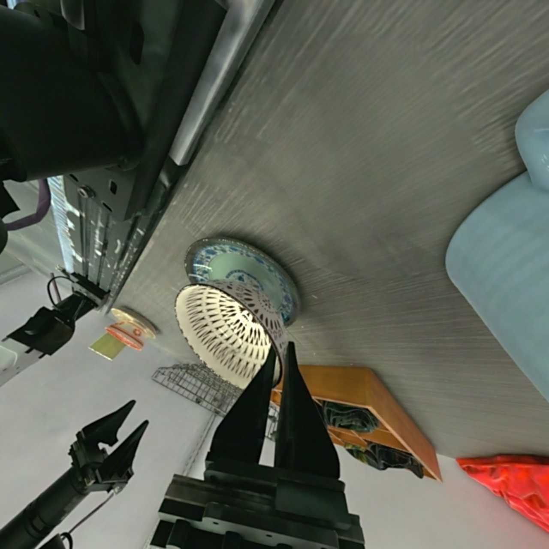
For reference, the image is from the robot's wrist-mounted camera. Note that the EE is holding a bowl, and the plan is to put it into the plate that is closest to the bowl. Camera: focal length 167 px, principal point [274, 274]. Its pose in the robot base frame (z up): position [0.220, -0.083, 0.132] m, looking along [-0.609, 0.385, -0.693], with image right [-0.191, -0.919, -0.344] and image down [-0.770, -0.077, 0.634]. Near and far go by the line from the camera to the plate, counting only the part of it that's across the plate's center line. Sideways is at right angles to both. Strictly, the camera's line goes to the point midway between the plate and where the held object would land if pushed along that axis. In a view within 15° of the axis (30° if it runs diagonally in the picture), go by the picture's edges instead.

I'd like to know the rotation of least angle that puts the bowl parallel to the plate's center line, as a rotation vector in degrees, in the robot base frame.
[4, -16, 0]

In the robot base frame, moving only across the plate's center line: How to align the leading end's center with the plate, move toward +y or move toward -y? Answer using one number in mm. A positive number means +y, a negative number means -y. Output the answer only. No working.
29.4

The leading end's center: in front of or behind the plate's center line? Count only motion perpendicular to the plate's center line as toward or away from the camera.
in front

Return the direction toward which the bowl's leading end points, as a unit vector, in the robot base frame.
[-0.27, -0.07, -0.96]

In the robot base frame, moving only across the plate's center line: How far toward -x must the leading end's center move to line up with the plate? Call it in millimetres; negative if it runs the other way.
-5.3

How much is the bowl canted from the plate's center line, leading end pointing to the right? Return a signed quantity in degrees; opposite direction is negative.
12

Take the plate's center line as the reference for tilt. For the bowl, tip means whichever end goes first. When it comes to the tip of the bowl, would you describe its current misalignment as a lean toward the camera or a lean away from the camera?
Away

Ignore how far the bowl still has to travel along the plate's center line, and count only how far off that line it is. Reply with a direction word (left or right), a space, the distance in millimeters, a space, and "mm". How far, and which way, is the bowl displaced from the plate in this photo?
right 26.7 mm

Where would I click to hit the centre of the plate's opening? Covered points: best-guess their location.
[238, 294]

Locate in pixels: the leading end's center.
[258, 305]

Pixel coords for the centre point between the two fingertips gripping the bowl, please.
[281, 349]

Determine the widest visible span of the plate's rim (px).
123

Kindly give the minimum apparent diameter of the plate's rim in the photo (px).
69

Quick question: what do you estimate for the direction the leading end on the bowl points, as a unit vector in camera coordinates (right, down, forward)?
[0.45, -0.40, 0.80]

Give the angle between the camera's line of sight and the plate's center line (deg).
58

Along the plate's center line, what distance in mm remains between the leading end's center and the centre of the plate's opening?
8.0 mm

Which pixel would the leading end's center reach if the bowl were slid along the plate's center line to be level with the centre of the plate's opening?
[260, 300]
